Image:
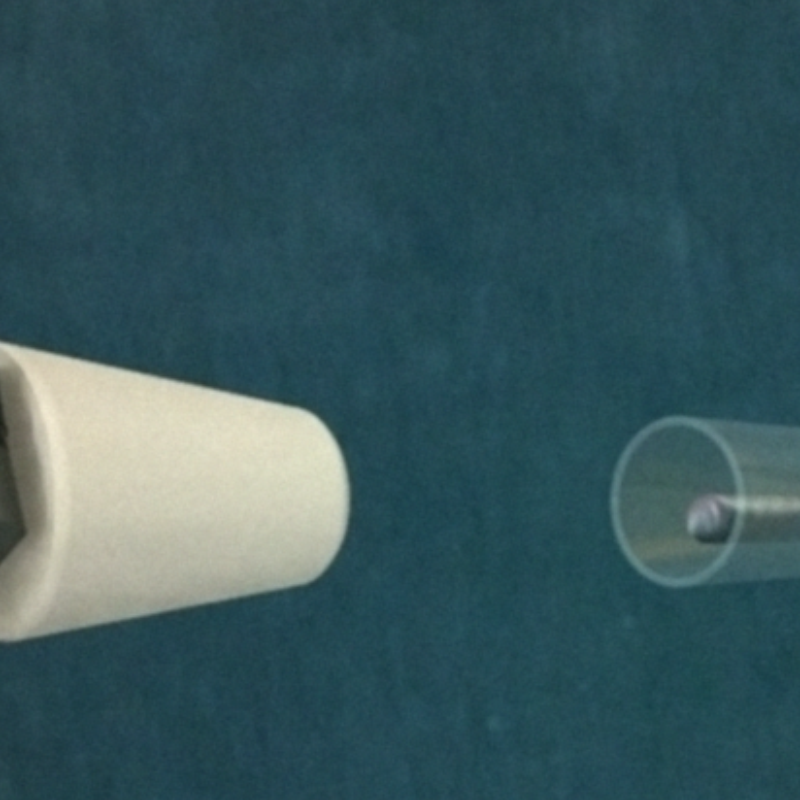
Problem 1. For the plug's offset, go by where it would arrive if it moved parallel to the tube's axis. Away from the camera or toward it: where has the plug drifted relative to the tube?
Toward it
